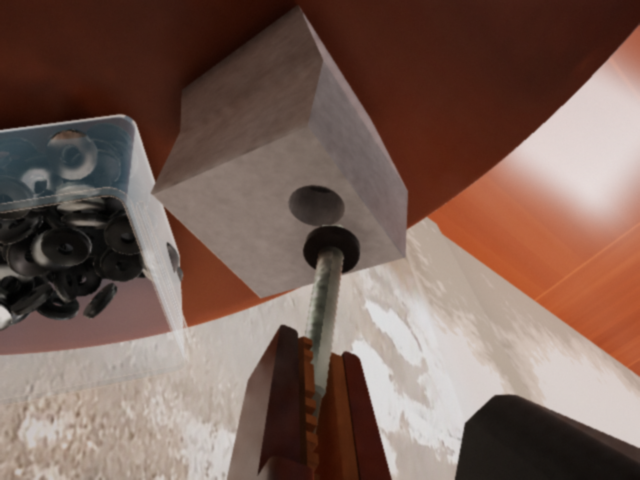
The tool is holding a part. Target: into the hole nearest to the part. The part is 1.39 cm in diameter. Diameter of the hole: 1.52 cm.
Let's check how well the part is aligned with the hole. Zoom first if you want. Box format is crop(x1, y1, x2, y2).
crop(220, 160, 490, 430)
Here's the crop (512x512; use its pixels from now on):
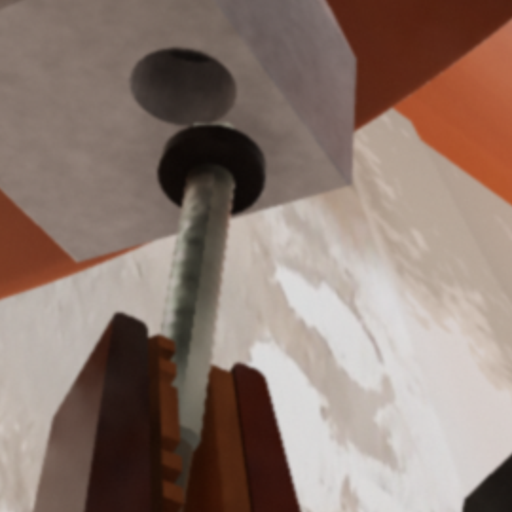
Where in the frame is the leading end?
(216, 144)
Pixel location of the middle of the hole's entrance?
(183, 88)
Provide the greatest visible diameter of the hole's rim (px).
109 px
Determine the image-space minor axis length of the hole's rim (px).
77 px
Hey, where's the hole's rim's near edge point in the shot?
(188, 49)
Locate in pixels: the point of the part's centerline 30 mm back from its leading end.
(189, 323)
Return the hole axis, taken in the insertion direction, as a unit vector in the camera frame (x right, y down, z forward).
[0.13, -0.74, 0.66]
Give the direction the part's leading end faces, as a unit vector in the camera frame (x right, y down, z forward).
[0.12, -0.67, 0.73]
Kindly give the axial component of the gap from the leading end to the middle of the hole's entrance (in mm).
11.5 mm
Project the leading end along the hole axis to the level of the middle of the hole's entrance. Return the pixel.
(225, 84)
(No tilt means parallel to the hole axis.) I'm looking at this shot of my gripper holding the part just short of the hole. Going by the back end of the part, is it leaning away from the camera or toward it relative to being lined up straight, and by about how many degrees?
Toward the camera, 6°
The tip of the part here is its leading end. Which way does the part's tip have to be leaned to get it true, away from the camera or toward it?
Toward
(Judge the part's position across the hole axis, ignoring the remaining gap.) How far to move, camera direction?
2.1 mm away from the camera.
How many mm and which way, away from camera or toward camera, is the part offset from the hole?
2.1 mm toward the camera.
